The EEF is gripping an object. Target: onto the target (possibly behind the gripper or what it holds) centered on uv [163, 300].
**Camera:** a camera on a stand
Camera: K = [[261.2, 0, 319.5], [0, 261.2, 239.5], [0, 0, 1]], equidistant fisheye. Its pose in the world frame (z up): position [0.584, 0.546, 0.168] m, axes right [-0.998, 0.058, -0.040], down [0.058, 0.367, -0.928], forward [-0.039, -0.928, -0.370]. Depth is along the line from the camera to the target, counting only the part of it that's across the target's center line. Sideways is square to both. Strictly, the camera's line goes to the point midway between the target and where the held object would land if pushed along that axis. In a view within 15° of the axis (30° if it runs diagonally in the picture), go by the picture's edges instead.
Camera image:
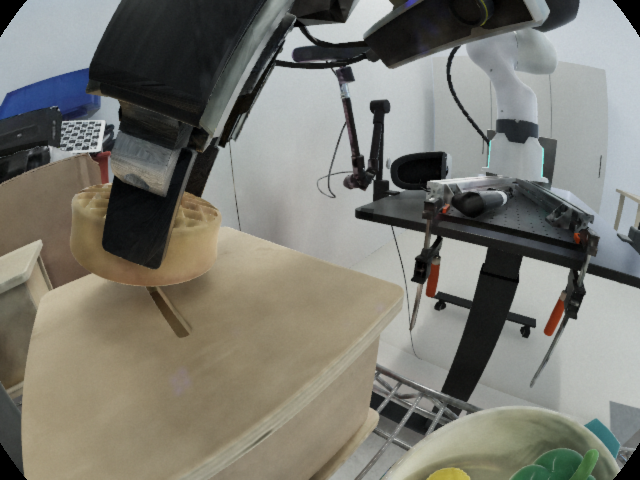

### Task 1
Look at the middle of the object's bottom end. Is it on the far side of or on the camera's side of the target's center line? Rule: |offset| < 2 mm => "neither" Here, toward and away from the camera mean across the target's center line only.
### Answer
Far side
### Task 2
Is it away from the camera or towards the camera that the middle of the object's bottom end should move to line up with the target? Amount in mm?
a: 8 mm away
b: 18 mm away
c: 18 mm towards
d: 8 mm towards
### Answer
c
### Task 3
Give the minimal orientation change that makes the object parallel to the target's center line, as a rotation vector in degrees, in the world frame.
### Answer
[-5, 20, 0]
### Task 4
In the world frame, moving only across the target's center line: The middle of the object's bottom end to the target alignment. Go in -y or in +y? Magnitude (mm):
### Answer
+y, 14 mm
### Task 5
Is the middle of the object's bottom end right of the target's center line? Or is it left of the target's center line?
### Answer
Left
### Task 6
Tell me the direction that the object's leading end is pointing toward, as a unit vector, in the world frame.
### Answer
[0.35, 0.08, -0.93]
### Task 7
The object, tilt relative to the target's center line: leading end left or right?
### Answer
Left
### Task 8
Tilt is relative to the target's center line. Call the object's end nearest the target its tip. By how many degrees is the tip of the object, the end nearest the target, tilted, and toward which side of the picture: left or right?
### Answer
19° to the left
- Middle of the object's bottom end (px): (143, 246)
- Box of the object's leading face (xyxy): [71, 220, 214, 289]
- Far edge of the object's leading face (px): (140, 220)
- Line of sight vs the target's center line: 62°
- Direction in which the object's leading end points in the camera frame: [-0.30, 0.92, 0.26]
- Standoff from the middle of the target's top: 21 mm
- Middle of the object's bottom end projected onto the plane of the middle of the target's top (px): (155, 284)
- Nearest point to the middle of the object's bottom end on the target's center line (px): (149, 258)
